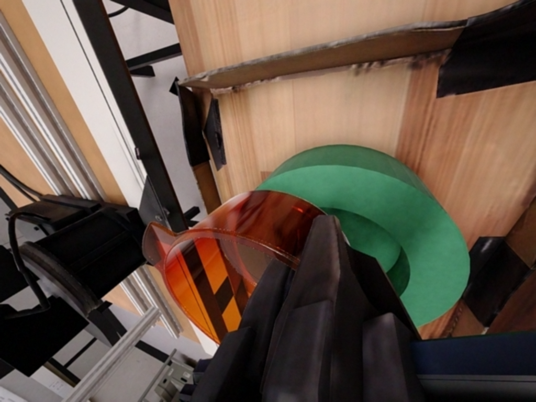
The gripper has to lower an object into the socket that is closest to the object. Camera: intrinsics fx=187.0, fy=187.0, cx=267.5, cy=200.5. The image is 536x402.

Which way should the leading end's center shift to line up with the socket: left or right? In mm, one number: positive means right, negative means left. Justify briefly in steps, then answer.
Leading end at [277, 251], socket at [326, 266]
Gap along the axis ≈ 12.0 mm
Pushed straight in, it lands at [283, 238]
Its miss has a component of 49.2 px left
Scale that way ≈ 1.7 px/mm
Offset = 49.2 / 1.7 = 28.9 mm
=> 28.9

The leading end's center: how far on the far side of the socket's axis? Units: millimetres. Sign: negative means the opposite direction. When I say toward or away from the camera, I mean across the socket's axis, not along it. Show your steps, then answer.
Leading end at [277, 251], socket at [326, 266]
Gap along the axis ≈ 12.0 mm
Pushed straight in, it lands at [283, 238]
Its miss has a component of 12.1 px toward the camera
Scale that way ≈ 1.19 px/mm
Offset = 12.1 / 1.19 = 10.2 mm
=> -10.2
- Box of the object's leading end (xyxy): [218, 188, 352, 299]
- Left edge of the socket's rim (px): [263, 243]
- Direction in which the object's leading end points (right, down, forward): [0.36, -0.47, 0.81]
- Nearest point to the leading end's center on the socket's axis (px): [323, 282]
